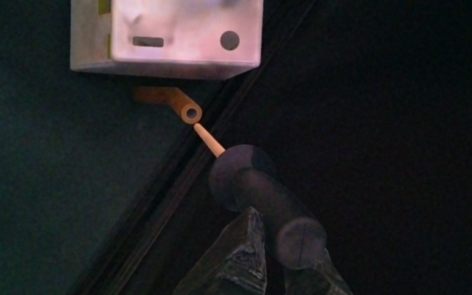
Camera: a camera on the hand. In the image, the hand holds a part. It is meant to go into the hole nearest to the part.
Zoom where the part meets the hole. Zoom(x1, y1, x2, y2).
zoom(130, 70, 230, 170)
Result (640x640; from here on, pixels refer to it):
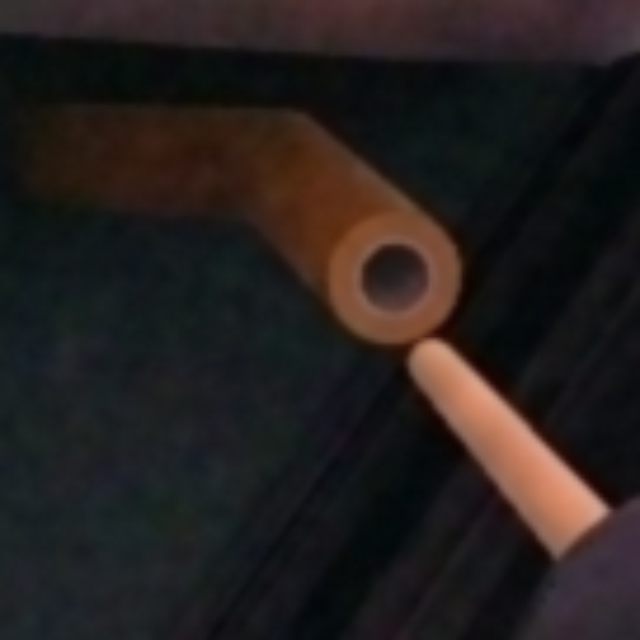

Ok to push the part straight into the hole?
No. Move the part 4.3 mm up in the image. Then guide it straight in.
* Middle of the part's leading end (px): [429, 360]
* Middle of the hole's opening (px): [394, 278]
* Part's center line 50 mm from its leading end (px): [588, 540]
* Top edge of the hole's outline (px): [394, 243]
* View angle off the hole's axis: 16°
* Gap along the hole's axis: 10.5 mm
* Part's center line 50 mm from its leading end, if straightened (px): [600, 535]
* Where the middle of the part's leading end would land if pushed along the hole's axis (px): [401, 331]
